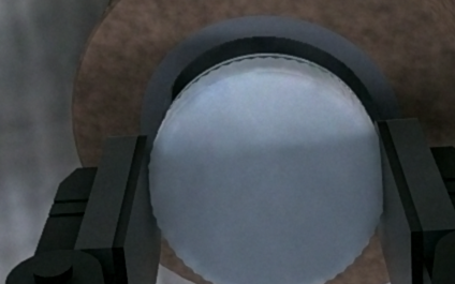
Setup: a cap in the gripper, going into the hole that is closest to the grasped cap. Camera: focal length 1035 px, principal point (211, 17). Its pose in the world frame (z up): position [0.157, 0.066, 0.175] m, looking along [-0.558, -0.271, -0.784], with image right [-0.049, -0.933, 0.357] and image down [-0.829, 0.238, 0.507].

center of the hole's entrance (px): (270, 137)
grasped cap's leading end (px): (267, 163)
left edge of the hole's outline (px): (162, 110)
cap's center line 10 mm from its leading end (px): (267, 179)
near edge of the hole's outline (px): (294, 39)
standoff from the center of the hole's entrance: 9.0 mm
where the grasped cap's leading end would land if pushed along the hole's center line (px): (273, 137)
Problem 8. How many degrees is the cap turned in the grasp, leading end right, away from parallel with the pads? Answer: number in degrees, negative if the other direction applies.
0
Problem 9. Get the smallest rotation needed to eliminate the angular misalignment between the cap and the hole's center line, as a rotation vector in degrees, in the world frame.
[-7, -13, 10]
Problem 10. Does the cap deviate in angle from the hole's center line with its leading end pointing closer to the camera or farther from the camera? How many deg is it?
18° farther
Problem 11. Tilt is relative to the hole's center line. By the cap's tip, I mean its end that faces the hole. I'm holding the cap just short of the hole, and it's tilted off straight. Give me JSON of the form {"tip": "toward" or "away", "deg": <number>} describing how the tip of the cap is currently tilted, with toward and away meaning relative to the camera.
{"tip": "away", "deg": 18}
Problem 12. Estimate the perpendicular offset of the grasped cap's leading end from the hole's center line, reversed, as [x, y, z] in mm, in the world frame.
[-0.1, 0.5, -0.3]
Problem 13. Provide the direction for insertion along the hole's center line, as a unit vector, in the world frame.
[-0.19, -0.50, -0.85]
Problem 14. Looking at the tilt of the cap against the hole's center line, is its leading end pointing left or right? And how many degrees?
4° left
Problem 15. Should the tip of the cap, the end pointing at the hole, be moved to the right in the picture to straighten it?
Yes
